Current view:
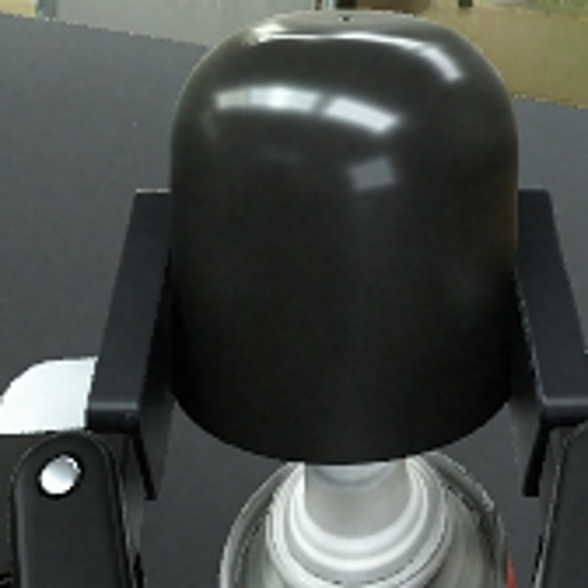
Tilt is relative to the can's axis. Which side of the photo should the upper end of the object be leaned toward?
The left.
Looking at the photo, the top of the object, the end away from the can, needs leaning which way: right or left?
left
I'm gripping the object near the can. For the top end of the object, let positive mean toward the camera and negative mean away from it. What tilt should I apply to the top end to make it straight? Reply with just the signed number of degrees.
13
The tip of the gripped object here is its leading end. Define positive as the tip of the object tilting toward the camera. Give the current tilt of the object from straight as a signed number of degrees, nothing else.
13
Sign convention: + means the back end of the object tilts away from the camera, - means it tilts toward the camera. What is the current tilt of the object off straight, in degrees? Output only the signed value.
+13
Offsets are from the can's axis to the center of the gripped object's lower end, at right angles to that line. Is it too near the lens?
Yes
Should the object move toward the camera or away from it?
away
